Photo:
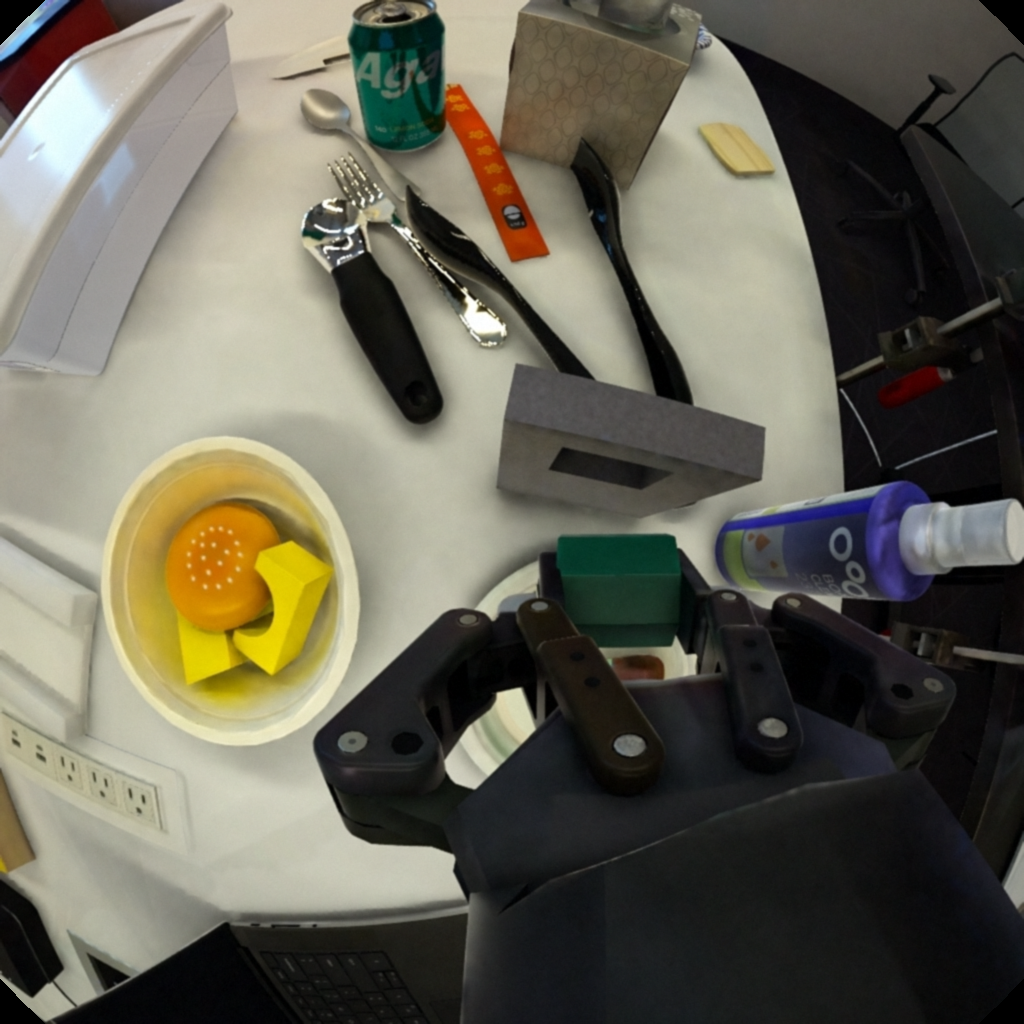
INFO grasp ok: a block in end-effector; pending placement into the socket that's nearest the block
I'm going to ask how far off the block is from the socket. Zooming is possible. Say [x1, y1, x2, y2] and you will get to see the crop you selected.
[440, 370, 770, 700]
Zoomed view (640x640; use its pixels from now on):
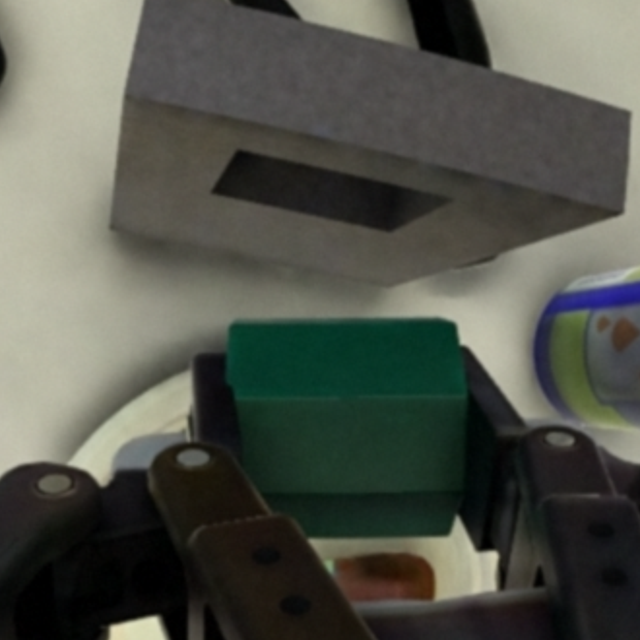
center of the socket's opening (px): (323, 195)
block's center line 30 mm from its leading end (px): (339, 483)
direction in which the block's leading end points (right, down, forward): [-0.01, -1.00, -0.01]
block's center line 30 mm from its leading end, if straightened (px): (309, 485)
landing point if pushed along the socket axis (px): (362, 189)
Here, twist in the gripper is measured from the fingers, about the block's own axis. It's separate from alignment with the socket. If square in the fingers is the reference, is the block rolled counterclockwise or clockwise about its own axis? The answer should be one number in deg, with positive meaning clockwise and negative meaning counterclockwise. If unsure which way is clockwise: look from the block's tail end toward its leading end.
-7
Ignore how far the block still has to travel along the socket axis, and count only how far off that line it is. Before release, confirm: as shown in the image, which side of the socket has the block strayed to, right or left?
Right
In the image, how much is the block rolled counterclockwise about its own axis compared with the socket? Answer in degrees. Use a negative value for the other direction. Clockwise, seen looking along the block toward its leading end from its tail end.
+11
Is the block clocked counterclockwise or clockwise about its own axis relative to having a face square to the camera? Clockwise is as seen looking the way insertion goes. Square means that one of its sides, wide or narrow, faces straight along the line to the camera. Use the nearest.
clockwise
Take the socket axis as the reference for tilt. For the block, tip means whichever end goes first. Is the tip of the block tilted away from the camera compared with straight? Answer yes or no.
no
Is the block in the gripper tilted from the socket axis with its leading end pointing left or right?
left
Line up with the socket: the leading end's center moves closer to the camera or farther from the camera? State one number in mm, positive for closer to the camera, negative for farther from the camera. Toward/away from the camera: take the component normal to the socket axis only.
-10.2
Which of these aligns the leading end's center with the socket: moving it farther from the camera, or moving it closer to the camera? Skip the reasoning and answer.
farther
